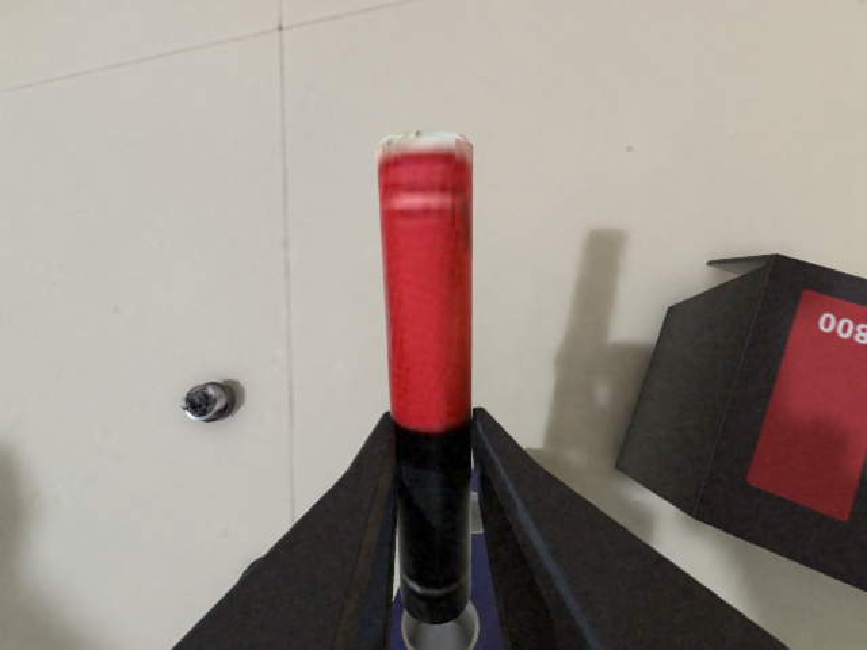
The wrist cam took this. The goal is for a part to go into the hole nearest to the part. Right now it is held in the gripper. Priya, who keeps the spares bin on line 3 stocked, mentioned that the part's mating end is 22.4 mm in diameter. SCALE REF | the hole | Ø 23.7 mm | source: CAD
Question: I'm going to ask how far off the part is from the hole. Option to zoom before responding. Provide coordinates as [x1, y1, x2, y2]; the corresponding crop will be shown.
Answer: [240, 300, 590, 650]
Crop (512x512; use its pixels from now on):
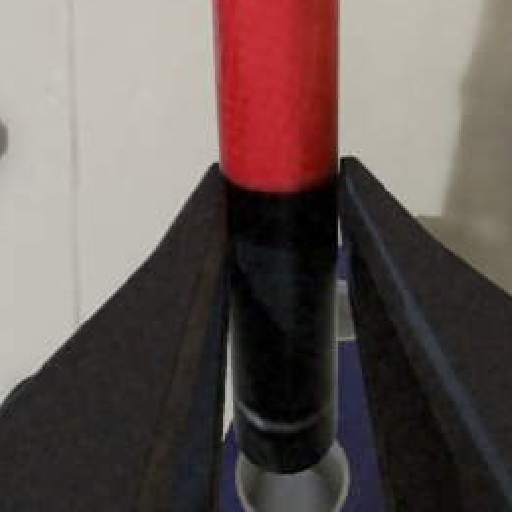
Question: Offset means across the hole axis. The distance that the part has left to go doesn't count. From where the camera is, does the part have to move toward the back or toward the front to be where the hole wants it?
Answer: back
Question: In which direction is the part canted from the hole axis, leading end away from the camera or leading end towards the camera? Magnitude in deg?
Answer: 0 deg
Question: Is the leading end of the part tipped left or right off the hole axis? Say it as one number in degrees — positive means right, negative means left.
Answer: 1
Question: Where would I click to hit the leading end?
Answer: (285, 428)
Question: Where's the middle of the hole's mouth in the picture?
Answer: (292, 470)
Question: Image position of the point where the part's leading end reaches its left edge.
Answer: (235, 428)
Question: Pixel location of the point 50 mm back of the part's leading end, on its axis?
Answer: (280, 228)
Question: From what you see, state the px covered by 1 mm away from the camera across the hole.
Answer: 4.5
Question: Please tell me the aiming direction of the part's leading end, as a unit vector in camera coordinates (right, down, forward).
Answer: [0.02, 0.97, 0.26]
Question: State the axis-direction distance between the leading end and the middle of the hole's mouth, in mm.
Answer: 15 mm
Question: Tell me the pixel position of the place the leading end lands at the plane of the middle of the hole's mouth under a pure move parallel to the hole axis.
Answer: (285, 479)
